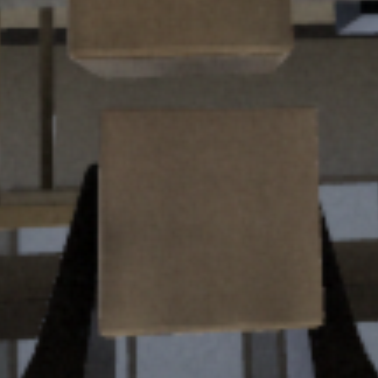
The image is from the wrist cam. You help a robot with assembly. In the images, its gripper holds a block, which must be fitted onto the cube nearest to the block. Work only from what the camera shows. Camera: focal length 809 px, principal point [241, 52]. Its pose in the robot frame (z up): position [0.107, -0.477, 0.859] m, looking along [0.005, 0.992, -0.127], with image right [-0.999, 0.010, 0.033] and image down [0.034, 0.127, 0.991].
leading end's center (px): [200, 113]
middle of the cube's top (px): [184, 68]
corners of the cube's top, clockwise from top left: [65, 58], [296, 52], [275, 75], [95, 80]
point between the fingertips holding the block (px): [206, 178]
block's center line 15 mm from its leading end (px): [201, 215]
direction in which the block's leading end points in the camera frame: [-0.01, -0.99, 0.13]
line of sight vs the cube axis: 83.7°
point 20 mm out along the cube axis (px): [187, 207]
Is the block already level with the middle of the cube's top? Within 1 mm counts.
no
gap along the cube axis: 6.4 mm
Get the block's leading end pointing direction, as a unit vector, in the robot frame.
[-0.02, 0.00, -1.00]
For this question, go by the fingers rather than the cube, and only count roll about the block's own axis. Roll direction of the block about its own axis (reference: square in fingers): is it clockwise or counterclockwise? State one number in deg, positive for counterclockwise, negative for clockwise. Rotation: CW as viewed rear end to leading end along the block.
-5.6
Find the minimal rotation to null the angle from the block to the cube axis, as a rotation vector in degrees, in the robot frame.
[0, -1, 0]
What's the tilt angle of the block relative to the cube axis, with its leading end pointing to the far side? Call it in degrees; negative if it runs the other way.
+0.2
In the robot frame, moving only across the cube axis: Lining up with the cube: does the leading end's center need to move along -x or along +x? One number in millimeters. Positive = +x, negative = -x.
+1.9
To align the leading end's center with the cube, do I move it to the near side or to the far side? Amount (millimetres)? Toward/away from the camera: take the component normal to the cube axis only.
Hard to tell from this view: probably between 11.0 mm to the near side and 8.0 mm to the far side. A closer look or another angle would help.
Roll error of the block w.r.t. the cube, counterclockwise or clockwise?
clockwise
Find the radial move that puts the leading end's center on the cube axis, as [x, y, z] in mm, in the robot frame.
[1.9, -4.3, 0.0]
